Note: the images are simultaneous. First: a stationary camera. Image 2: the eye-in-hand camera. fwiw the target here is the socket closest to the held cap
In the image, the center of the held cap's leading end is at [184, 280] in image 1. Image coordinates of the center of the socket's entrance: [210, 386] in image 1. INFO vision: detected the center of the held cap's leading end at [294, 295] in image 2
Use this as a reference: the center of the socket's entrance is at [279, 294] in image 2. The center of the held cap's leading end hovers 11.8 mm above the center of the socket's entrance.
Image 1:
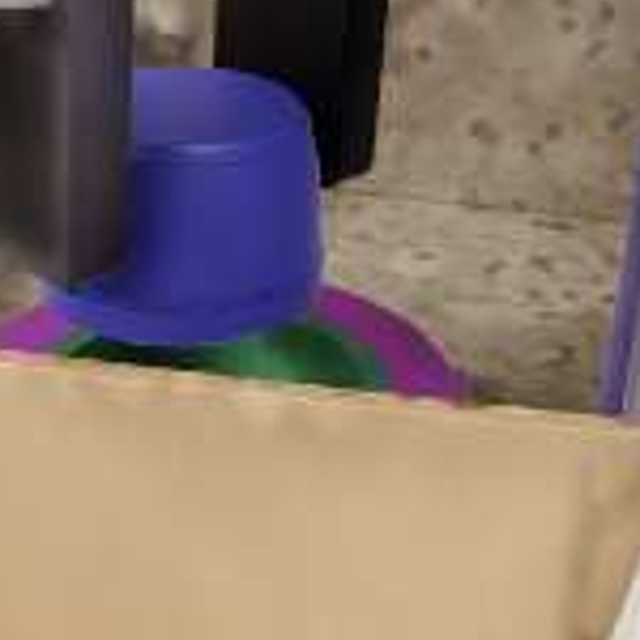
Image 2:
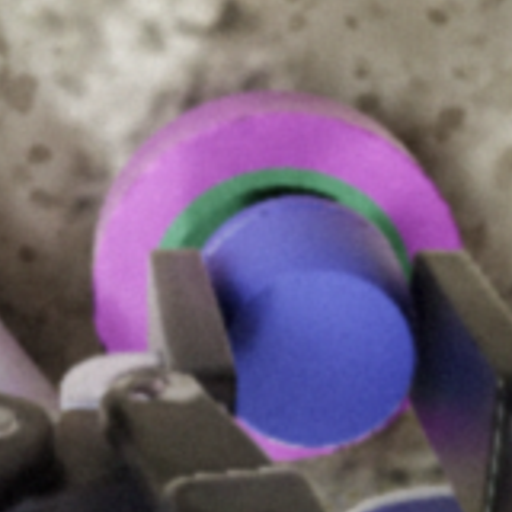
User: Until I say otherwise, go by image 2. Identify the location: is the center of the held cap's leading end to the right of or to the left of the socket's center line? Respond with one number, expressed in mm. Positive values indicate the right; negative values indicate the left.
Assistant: 2.1

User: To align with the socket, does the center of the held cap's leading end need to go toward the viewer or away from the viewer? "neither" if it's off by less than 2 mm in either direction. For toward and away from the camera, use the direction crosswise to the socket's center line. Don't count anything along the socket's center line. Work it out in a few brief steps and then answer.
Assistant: Image 2: leading end at [294, 295], socket at [279, 294]
Image 1: leading end at [184, 280], socket at [210, 386]
Let g be the gap along the axis, d the offset away from image 2's camera, and s the offset to the right in image 2
s ≈ 2.1 mm
In image 2 it looks 0.8 mm out along the axis: 0.41 g + 0.91 d - 0.01 s = 0.8
In image 1 it looks 12.0 mm out along the axis: 0.84 g - 0.25 d + 0.48 s = 12.0
Solving: g = 11.8 mm, d = -4.4 mm
Final answer: Away

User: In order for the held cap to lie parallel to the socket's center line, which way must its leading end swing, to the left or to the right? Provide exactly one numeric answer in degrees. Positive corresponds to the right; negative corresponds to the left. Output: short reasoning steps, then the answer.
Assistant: Leading end at [294, 295]
20 mm back along its center line: [316, 355]
If it were straight, that would be at [316, 356]
The difference has a component of 0.4 px to the left
At about 7.63 px/mm, that's 0.4 / 7.63 = 0.1 mm
Its tail end leans asin(0.1 / 20) = 0° that way
Final answer: 0
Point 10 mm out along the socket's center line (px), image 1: [210, 310]
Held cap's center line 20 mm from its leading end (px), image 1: [183, 115]
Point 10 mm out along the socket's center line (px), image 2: [288, 321]
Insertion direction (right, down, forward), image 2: [0.00, -0.25, 0.97]
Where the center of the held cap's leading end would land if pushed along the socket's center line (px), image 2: [283, 265]
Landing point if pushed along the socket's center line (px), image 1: [184, 368]

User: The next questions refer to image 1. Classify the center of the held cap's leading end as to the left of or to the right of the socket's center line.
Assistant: Left

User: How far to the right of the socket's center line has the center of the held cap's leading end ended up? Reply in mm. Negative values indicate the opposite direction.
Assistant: -2.9
